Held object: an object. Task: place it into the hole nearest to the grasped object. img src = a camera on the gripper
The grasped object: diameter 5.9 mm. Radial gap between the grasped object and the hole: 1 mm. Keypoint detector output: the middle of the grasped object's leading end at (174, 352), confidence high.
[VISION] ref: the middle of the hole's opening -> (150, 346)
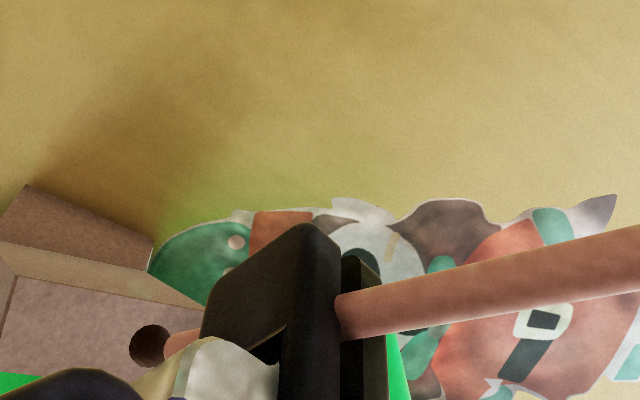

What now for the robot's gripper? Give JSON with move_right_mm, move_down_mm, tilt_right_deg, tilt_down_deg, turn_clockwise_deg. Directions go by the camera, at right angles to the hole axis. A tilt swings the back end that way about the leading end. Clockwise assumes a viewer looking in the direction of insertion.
{"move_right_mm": -0.6, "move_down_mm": 1.8, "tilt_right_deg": -15, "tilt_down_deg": 19, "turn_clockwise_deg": 0}

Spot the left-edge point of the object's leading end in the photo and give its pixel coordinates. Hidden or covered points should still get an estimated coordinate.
(158, 354)

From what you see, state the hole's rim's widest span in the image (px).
47 px

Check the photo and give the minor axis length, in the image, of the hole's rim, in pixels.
40 px

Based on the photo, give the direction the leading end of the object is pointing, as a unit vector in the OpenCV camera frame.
[-0.69, 0.26, 0.67]

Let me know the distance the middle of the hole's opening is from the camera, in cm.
13.2 cm

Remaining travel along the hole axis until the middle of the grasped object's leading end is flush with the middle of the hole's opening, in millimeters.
11 mm

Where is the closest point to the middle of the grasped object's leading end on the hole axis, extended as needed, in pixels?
(170, 363)

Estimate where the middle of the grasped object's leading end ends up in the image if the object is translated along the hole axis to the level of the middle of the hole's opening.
(153, 335)
